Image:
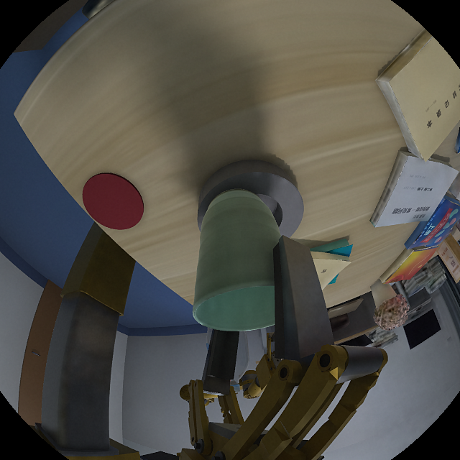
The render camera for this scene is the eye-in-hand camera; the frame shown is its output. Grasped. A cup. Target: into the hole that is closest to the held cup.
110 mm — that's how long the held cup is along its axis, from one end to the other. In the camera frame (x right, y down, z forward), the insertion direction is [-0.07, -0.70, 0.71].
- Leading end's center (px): (235, 213)
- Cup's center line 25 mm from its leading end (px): (238, 229)
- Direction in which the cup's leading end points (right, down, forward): [-0.06, -0.69, 0.72]
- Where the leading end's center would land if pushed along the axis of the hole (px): (235, 210)

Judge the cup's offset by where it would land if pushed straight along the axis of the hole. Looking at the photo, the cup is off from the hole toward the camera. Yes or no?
Yes

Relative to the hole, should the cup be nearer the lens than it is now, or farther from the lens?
Farther
